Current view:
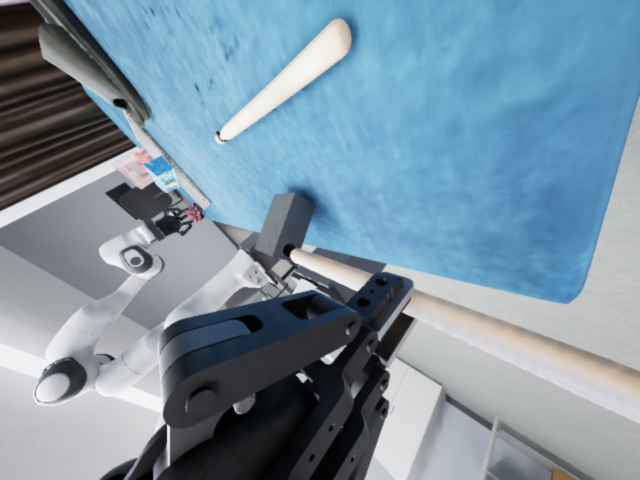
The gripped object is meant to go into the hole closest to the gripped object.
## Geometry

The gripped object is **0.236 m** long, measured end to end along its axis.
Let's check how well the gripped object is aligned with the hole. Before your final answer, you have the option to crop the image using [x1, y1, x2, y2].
[250, 200, 350, 300]
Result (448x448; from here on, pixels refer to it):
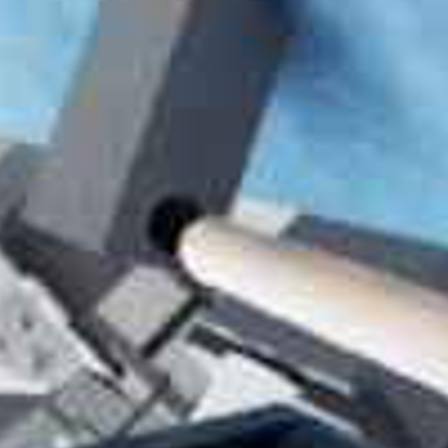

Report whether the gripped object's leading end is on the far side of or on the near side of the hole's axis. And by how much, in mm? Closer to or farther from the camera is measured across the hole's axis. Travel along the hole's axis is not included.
near side, 5 mm

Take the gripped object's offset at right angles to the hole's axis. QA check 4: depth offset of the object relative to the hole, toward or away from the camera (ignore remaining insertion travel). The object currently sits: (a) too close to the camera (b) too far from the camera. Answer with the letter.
a

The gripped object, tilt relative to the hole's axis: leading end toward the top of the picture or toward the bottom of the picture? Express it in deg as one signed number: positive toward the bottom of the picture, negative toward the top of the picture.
-1.9

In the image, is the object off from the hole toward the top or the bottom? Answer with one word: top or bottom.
bottom

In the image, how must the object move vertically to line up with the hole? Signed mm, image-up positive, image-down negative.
+2 mm

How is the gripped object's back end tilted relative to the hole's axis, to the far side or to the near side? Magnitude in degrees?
near side, 0.2 deg
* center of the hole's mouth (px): (176, 224)
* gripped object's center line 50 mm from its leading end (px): (339, 300)
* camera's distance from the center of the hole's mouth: 22.9 cm
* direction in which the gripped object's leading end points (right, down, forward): [-0.63, -0.16, 0.76]
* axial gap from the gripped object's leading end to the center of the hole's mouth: 20 mm
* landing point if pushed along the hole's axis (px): (157, 228)
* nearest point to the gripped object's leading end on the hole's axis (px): (219, 238)
